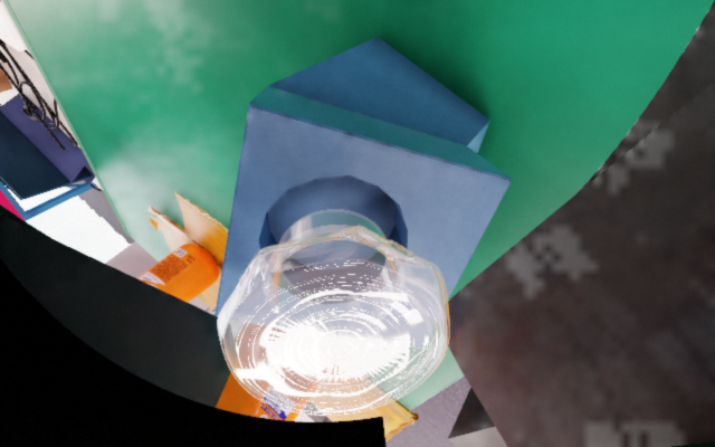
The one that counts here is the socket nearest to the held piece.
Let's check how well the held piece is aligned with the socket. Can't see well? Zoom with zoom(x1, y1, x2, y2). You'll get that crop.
zoom(190, 120, 460, 390)
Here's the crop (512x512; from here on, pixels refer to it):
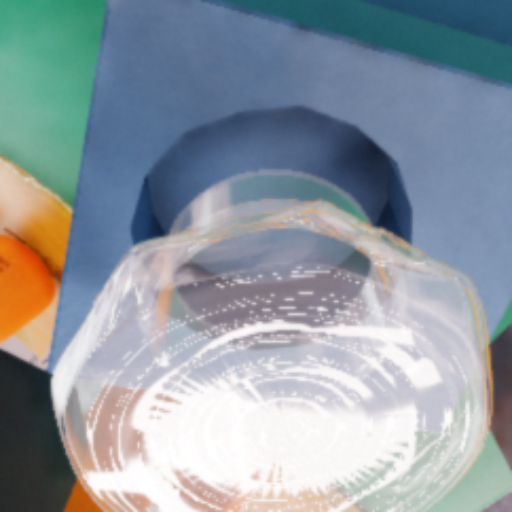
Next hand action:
Swing the held piece's rear end 3 degrees closer to the camera, pivoting on its leading end. Move the held piece 0.9 mm right. Then slide it straight in.
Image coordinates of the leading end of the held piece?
[272, 262]
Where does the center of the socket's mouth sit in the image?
[275, 240]
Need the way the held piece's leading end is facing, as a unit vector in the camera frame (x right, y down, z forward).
[-0.10, -0.51, 0.85]
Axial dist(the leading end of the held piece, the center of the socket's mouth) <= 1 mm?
No
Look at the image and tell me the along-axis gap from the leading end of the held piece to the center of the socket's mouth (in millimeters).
8.2 mm
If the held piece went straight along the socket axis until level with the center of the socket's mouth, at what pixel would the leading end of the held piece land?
[270, 240]
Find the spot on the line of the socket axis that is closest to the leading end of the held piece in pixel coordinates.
[277, 262]
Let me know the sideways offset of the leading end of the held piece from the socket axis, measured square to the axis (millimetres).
0.9 mm
